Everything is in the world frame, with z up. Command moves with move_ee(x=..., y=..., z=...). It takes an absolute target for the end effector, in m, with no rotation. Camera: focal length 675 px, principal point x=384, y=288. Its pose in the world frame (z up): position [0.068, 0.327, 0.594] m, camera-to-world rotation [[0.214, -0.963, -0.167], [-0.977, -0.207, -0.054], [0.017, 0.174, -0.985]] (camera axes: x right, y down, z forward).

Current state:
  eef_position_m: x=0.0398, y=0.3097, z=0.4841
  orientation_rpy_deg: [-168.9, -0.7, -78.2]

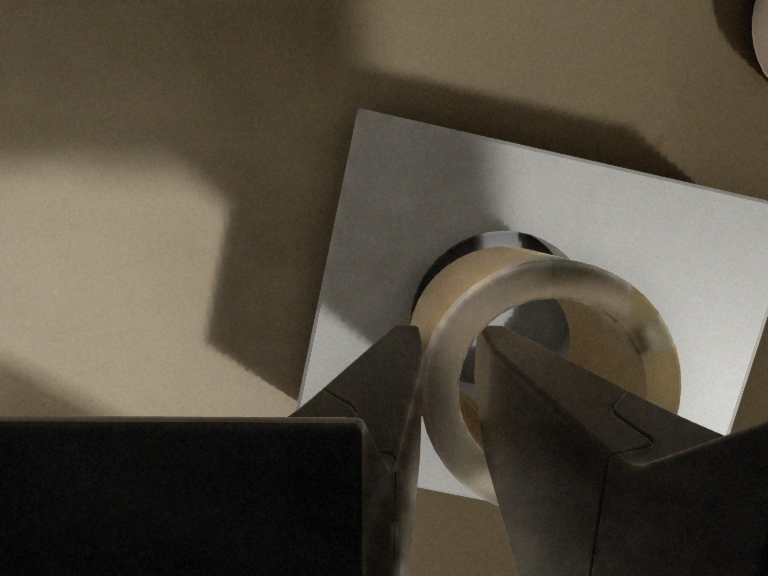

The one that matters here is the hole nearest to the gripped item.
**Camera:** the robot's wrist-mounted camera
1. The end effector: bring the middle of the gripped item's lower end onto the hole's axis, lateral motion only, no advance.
move_ee(x=0.0416, y=0.3083, z=0.4841)
